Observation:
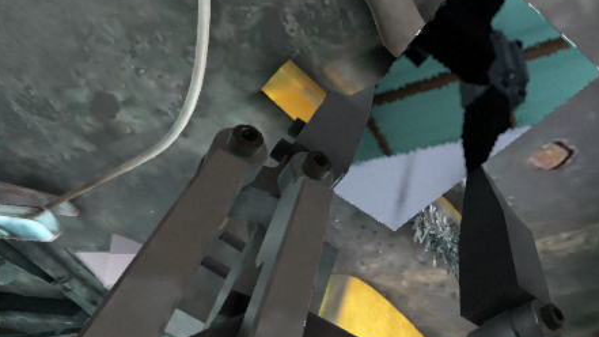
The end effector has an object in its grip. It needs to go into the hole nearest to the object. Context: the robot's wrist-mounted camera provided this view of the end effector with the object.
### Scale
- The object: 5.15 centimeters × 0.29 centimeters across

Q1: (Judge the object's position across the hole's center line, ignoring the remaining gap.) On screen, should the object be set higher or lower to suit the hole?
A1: higher
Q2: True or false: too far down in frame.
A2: True
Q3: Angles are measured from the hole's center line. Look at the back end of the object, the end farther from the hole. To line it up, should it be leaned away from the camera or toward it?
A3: Away
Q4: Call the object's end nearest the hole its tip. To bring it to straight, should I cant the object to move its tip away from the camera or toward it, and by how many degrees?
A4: Tip toward the camera, 7°
